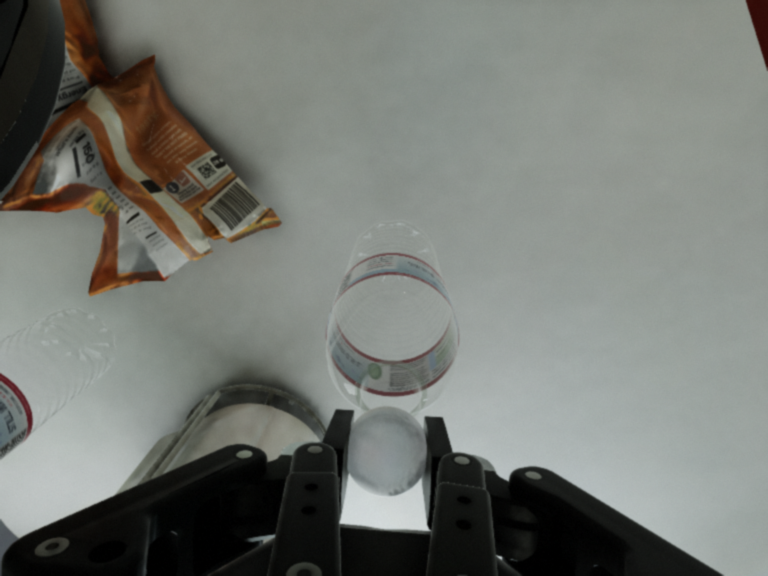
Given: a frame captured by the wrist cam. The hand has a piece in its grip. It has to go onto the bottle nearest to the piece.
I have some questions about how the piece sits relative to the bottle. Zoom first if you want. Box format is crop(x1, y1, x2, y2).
crop(290, 320, 470, 500)
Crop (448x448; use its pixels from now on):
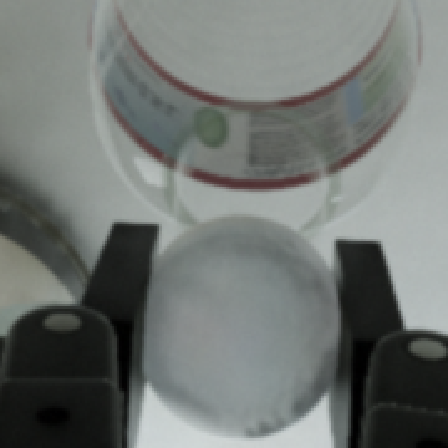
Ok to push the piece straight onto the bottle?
Not yet. Tilt the piece's back end 19.7° further from the camera, pivoting on its leading end. Move the piece 10.0 mm nearer to the camera. Then slide it straight on.
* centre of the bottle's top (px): x=248, y=219
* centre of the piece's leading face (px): x=240, y=313
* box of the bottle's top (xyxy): [173, 151, 326, 283]
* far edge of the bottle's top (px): x=244, y=283
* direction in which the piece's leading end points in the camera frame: [0.03, 0.01, 1.00]
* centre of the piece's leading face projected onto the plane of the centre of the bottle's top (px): x=243, y=276
